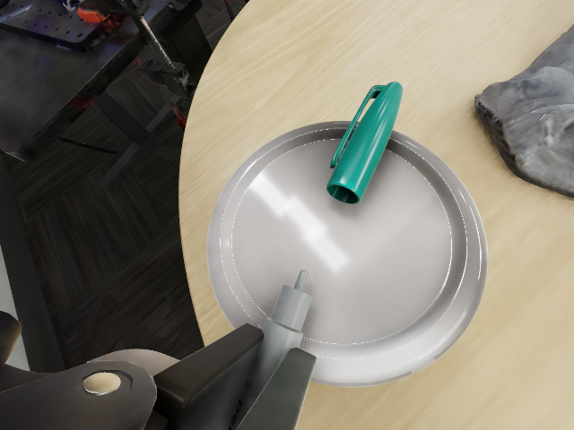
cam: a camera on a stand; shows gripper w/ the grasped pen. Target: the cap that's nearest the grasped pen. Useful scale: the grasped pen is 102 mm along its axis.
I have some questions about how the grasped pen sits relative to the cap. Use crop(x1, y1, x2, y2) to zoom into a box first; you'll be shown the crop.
crop(210, 140, 500, 430)
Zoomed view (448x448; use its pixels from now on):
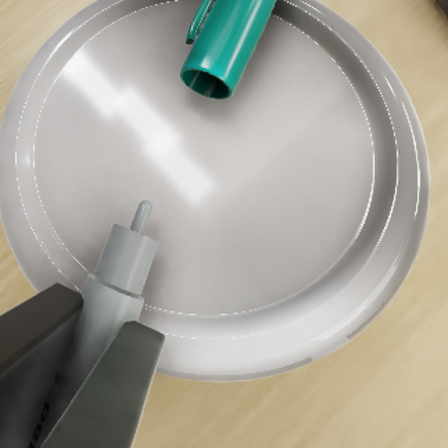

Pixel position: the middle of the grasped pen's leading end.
[147, 200]

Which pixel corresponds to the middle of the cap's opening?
[205, 84]

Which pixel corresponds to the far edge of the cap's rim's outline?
[200, 93]

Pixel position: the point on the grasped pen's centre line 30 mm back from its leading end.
[87, 363]

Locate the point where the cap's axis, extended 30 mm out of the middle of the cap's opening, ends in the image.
[144, 209]

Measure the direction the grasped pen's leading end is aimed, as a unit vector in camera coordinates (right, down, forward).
[0.37, -0.88, 0.31]

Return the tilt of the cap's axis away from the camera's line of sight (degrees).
65 deg

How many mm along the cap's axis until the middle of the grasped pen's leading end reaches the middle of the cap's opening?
28.2 mm

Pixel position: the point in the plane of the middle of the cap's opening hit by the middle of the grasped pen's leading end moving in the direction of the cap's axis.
[204, 84]

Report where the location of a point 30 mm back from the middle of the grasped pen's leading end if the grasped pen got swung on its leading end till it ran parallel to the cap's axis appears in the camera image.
[73, 353]

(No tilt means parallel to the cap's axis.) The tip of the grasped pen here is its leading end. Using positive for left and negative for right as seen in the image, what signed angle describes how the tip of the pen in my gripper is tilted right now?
6°

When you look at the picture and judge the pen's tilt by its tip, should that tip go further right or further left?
The tip should go further right.

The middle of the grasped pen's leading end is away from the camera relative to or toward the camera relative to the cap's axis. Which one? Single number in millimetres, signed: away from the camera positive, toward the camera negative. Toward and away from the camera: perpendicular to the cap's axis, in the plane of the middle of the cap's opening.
0.0

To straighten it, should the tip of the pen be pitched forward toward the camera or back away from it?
The tip should be pitched forward toward the camera.

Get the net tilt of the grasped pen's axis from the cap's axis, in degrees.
6 deg
